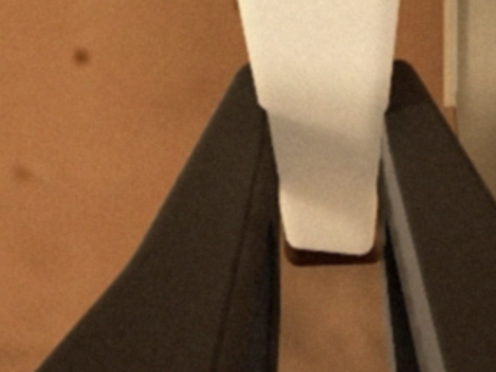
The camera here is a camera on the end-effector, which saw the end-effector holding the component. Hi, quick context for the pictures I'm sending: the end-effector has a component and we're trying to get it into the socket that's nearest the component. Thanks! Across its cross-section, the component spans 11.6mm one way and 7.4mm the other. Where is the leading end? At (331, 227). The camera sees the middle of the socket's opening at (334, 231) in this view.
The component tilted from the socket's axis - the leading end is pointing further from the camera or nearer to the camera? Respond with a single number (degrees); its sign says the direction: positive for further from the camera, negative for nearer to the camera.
8
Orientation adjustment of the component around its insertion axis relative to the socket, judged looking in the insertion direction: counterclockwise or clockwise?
counterclockwise
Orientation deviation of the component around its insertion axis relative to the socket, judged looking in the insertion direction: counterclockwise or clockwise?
clockwise
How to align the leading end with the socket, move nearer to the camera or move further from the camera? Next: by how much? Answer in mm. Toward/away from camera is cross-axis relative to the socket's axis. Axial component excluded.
0.3 mm nearer
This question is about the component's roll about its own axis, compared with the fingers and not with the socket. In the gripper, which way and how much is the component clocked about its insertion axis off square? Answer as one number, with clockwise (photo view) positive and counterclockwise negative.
7°
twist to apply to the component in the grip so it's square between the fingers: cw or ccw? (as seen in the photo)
ccw
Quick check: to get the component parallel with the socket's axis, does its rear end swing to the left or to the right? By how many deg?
0°
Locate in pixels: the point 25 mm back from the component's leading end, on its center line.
(328, 169)
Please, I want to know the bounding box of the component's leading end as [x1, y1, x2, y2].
[287, 198, 375, 256]
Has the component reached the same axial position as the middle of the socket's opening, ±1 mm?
Yes
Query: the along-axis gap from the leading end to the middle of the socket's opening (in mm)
0.8
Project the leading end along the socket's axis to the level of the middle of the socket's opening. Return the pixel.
(331, 229)
